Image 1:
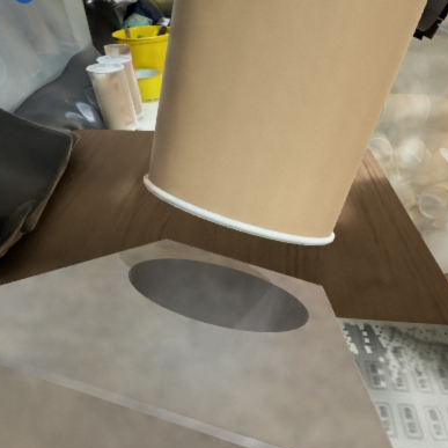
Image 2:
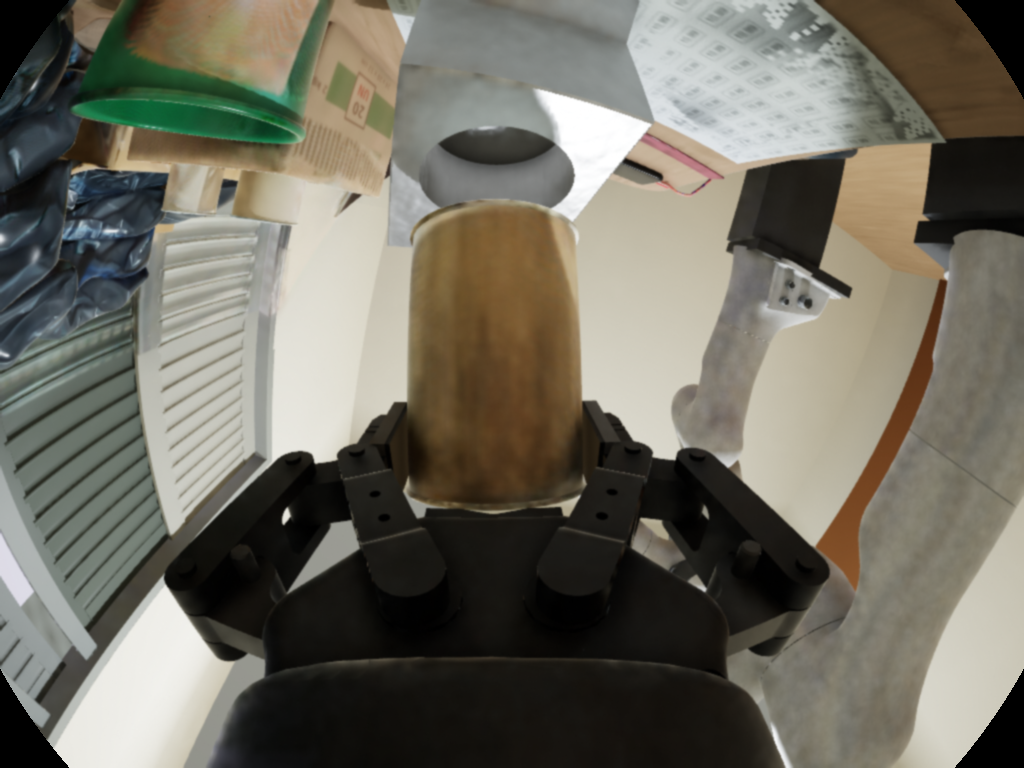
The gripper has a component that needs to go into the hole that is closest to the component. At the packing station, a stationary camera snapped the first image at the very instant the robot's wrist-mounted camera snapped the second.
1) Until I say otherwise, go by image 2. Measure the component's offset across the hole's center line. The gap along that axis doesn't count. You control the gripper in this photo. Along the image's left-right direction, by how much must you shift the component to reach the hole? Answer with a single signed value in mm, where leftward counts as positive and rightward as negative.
-0.8 mm
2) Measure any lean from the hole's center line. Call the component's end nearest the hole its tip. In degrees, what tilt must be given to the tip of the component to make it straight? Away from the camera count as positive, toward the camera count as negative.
+8°
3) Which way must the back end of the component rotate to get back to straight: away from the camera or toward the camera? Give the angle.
Toward the camera, 8°
